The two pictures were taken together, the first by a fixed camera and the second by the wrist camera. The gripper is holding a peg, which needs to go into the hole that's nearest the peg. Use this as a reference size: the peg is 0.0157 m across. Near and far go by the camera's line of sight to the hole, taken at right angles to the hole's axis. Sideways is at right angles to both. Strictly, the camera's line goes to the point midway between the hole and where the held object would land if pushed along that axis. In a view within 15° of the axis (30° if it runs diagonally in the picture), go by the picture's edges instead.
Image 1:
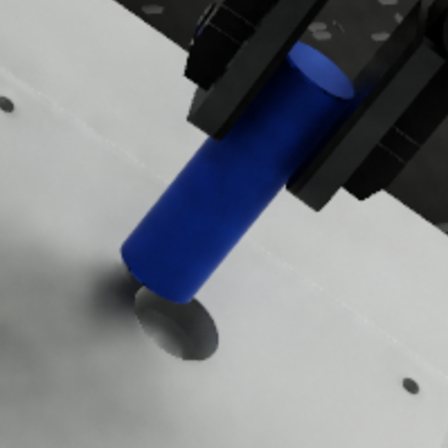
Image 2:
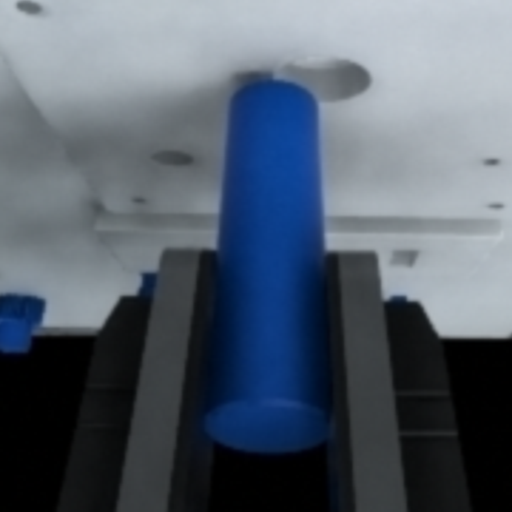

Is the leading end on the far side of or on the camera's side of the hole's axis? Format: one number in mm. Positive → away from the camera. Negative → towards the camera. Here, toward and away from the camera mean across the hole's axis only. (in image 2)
0
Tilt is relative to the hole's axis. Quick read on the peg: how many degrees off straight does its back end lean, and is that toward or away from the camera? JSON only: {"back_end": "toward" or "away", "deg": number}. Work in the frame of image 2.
{"back_end": "toward", "deg": 15}
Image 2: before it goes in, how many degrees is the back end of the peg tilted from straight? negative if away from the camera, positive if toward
+15°
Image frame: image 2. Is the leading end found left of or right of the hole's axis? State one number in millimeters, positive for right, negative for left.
-8
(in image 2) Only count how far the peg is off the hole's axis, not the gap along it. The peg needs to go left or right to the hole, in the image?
Right
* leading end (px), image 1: (155, 274)
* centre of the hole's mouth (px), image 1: (177, 321)
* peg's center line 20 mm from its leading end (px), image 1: (221, 191)
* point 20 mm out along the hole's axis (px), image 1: (236, 253)
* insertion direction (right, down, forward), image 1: [-0.55, 0.58, 0.60]
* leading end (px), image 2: (273, 109)
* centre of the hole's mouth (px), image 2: (321, 81)
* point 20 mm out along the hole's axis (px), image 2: (323, 194)
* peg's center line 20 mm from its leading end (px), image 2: (271, 212)
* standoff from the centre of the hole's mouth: 6 mm
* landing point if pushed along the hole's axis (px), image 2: (274, 80)
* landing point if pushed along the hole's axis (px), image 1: (139, 292)
